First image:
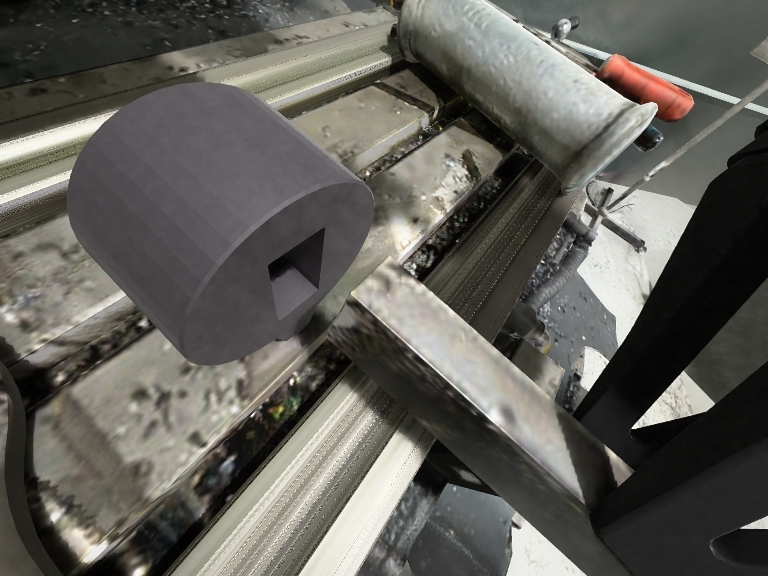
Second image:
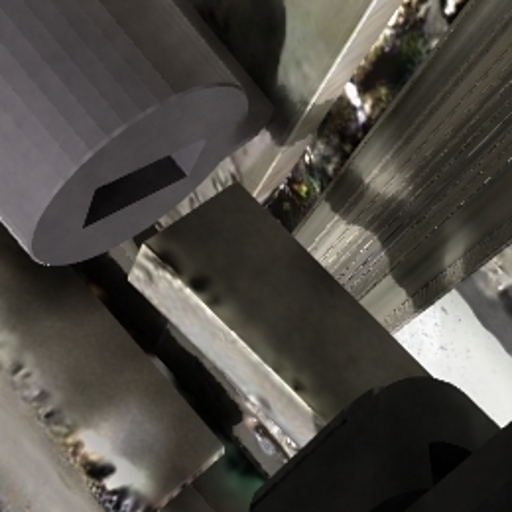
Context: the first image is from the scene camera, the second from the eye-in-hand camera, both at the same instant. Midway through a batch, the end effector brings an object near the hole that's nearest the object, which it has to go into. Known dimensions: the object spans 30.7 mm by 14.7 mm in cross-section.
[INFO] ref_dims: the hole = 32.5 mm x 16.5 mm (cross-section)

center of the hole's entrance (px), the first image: [298, 280]
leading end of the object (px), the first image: [353, 300]
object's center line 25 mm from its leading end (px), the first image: [425, 365]
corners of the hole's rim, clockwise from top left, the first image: [267, 265], [325, 226], [318, 289], [278, 322]
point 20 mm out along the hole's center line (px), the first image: [352, 330]
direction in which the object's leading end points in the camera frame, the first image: [-0.75, -0.67, 0.05]
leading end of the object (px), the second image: [183, 227]
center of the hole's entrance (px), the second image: [146, 181]
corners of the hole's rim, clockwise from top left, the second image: [95, 189], [209, 136], [188, 176], [82, 229]
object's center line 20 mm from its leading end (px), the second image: [247, 291]
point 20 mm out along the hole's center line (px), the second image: [202, 249]
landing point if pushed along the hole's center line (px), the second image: [139, 175]
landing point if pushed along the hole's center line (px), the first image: [313, 263]

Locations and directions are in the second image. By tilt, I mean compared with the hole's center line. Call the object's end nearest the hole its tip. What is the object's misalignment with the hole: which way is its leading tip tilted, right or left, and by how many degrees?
Left, 6 degrees

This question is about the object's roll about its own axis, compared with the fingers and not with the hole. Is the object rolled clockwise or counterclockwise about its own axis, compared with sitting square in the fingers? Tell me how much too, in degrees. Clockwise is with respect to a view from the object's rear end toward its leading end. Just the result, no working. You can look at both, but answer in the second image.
36 deg counterclockwise

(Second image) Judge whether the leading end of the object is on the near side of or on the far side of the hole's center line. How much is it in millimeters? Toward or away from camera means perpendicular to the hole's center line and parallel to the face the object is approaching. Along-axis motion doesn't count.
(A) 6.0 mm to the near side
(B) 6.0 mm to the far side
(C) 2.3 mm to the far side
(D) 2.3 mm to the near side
A

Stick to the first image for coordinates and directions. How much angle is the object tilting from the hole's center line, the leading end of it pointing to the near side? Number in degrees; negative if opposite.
6

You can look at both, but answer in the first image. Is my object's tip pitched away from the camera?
No.
